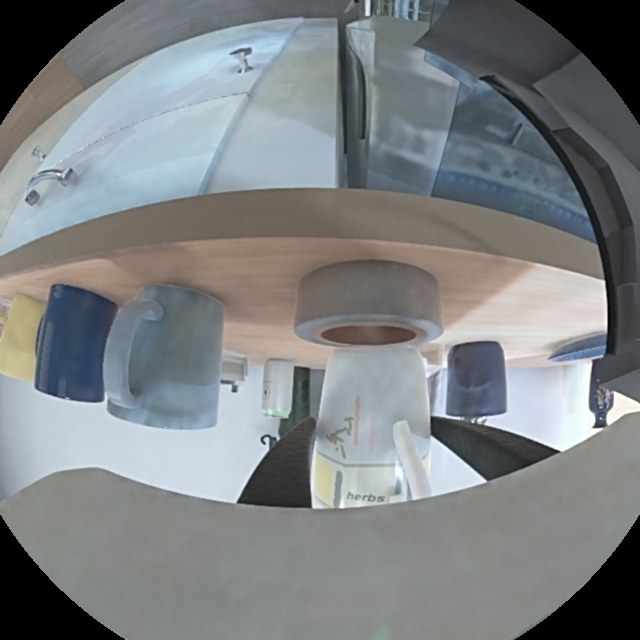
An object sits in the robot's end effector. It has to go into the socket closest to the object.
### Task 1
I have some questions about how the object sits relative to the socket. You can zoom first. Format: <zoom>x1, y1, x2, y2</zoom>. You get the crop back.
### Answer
<zoom>240, 290, 530, 580</zoom>
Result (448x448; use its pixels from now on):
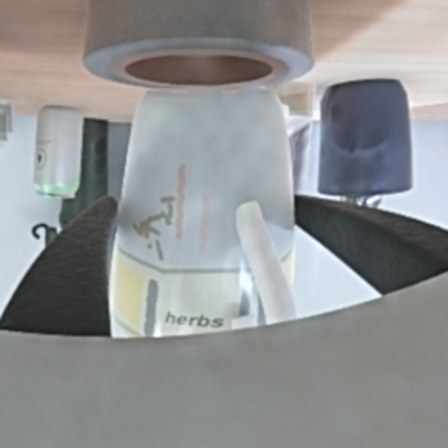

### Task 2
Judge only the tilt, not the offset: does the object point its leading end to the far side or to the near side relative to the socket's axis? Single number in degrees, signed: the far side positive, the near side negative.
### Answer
-12

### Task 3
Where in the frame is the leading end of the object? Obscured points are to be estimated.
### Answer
[209, 89]

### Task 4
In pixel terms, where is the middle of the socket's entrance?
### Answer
[198, 72]

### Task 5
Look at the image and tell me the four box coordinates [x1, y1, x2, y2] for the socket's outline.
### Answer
[124, 54, 272, 85]

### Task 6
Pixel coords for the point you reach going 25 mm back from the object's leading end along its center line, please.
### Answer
[208, 157]

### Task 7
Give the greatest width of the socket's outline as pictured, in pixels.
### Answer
149

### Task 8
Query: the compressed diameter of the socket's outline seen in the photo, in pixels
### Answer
32

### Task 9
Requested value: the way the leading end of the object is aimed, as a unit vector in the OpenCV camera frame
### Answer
[0.00, -1.00, 0.07]

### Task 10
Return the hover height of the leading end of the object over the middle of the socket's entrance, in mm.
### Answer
7.7

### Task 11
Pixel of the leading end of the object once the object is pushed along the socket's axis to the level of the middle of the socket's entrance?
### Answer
[209, 68]

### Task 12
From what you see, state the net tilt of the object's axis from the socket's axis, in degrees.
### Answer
12

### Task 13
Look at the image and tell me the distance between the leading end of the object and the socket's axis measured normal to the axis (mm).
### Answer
8.5
